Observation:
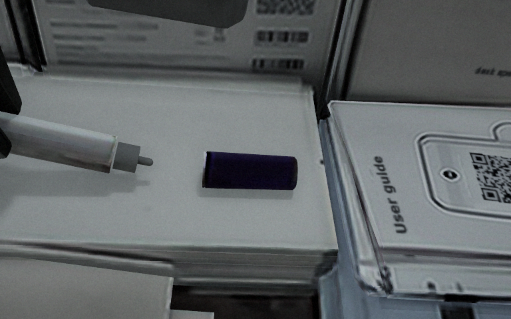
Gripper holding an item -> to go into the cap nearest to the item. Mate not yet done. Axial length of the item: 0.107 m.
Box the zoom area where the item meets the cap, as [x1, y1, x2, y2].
[30, 20, 270, 260]
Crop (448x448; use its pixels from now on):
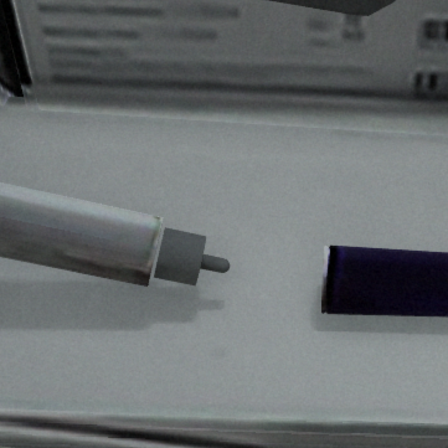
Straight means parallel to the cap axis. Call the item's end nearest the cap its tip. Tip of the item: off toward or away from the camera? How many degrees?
Away, 11°
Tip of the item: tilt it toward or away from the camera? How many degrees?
Toward, 11°
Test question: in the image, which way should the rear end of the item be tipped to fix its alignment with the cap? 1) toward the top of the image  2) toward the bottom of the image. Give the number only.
2
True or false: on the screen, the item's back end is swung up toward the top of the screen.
True
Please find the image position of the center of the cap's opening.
[323, 279]
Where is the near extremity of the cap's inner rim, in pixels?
[322, 279]
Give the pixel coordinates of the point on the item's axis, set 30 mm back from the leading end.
[59, 231]
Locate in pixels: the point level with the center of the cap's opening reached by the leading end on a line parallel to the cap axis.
[323, 271]
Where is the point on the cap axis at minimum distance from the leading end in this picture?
[231, 275]
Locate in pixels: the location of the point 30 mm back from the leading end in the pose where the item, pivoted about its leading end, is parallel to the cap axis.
[62, 259]
